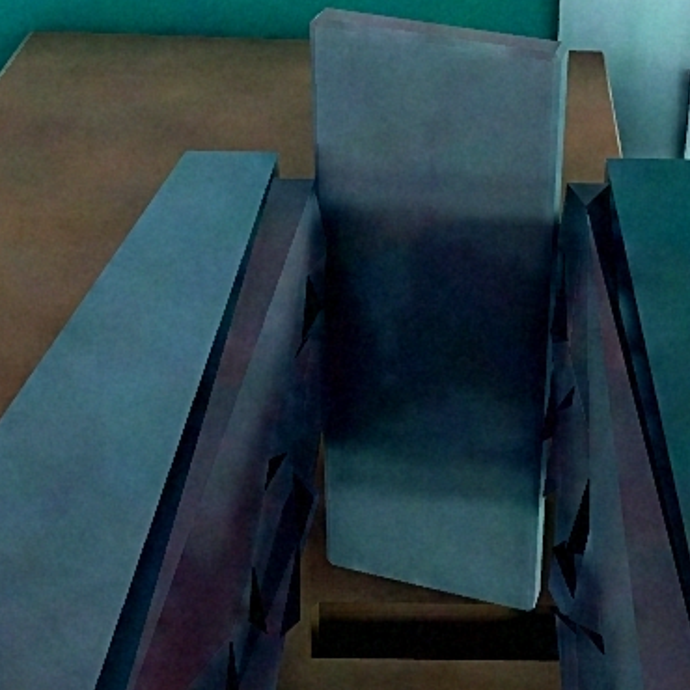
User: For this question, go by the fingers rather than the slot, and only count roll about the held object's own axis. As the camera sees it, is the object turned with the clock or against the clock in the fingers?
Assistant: with
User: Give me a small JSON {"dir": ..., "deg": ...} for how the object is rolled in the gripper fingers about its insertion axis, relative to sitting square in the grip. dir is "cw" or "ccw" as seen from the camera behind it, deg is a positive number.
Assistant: {"dir": "cw", "deg": 17}
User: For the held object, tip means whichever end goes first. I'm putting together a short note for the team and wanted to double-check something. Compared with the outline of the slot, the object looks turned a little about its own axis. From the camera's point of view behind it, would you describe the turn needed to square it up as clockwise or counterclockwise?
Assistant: Counterclockwise
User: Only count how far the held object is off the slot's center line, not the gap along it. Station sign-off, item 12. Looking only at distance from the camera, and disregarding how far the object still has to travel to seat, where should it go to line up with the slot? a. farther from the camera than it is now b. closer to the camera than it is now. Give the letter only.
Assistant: b
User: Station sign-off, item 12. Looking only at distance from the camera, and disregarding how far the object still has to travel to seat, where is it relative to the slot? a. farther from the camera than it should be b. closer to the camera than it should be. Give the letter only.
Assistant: a
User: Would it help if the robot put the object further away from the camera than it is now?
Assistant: No
